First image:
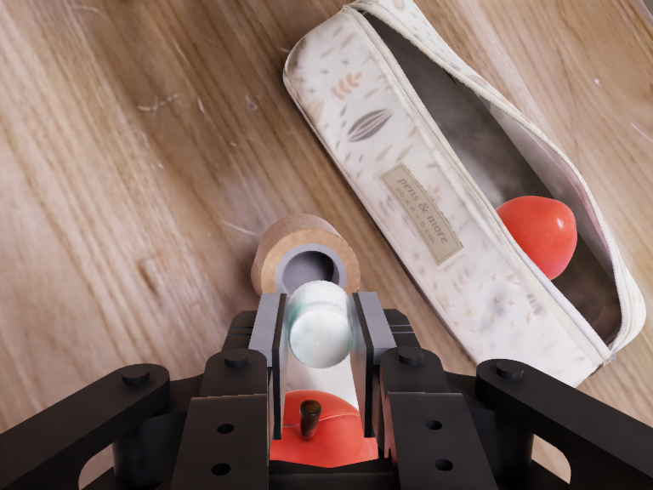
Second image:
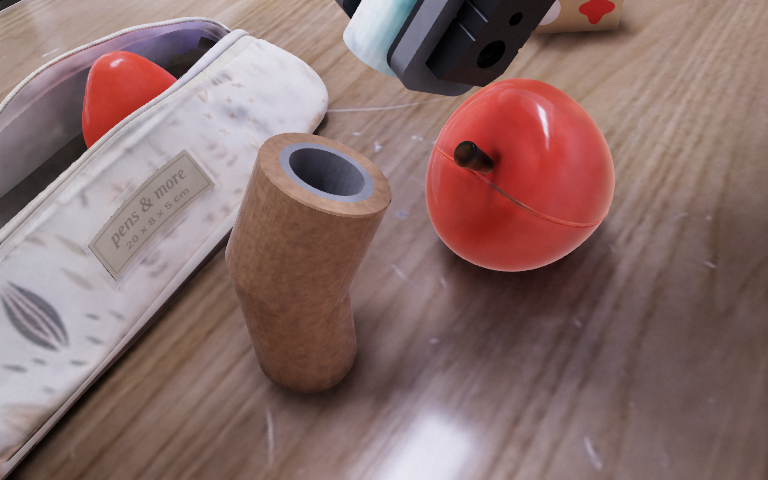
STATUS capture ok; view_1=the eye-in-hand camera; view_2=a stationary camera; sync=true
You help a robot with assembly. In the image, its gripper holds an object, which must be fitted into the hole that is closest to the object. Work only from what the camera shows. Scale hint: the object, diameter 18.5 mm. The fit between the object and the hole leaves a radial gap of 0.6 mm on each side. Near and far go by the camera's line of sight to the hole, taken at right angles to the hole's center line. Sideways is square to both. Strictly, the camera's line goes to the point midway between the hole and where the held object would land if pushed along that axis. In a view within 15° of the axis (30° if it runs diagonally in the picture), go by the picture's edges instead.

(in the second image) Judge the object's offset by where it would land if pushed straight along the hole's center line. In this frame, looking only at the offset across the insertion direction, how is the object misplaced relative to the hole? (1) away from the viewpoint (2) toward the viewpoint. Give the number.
2
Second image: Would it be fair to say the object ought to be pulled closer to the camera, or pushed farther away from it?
pushed
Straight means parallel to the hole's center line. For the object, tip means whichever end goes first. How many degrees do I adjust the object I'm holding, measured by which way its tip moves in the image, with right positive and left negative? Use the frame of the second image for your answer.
5°
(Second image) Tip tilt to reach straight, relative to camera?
4° toward the camera.
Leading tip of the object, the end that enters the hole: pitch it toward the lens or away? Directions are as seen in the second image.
Toward the lens
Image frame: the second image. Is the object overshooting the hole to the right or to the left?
right
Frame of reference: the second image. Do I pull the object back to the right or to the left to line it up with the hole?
left
